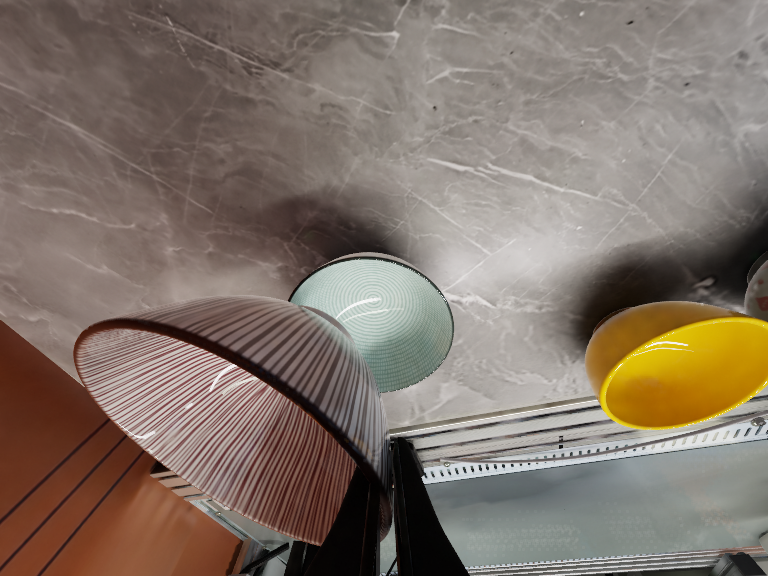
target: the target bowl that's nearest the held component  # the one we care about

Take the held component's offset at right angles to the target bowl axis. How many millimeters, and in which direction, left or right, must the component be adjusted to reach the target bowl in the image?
30 mm, right
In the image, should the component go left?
No
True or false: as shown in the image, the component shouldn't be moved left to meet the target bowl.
True
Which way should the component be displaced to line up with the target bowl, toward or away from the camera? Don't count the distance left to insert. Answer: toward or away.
away
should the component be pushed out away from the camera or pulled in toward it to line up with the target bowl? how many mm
pushed out away from the camera, 12 mm
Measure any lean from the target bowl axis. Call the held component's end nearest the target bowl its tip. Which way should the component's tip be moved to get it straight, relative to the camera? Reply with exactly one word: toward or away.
away
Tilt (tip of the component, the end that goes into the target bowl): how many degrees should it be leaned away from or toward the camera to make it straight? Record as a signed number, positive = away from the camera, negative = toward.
5°
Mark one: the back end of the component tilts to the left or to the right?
left
